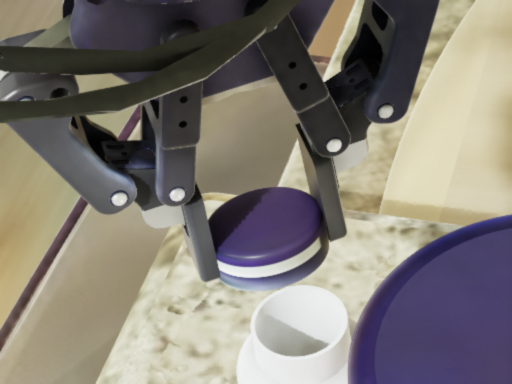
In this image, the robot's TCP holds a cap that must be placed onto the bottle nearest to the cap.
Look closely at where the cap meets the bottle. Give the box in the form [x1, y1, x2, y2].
[180, 154, 410, 384]
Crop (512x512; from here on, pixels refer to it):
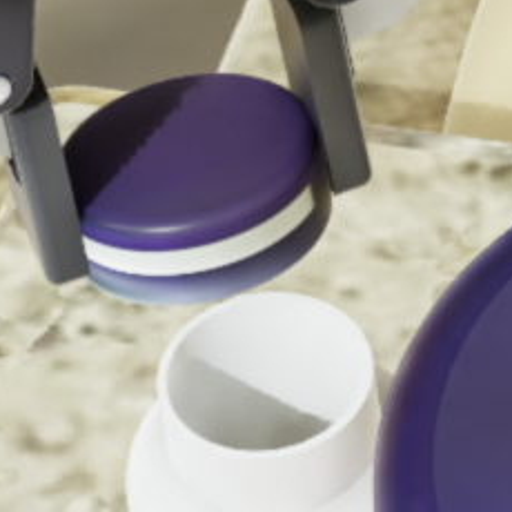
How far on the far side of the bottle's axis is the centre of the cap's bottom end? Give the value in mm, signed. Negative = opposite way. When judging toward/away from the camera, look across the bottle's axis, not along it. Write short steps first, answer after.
Lower end at x=202, y=224, bottle at x=264, y=373
Gap along the axis ≈ 32.9 mm
Pushed straight on, it lands at x=228, y=366
Its miss has a component of 12.8 px away from the camera
Scale that way ≈ 4.84 px/mm
Offset = 12.8 / 4.84 = 2.6 mm
Answer: 2.6
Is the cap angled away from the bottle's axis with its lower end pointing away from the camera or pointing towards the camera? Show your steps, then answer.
Lower end at x=202, y=224
10 mm back along its center line: x=188, y=171
If it were straight, that would be at x=193, y=178
The difference has a component of 9.5 px away from the camera
At about 4.83 px/mm, that's 9.5 / 4.83 = 2.0 mm
Its back end leans asin(2.0 / 10) = 12° that way, so its lower end points towards the camera
Answer: towards
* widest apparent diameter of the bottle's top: 218 px
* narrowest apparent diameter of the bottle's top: 165 px
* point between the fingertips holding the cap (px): x=194, y=201
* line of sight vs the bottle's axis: 41°
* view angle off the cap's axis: 55°
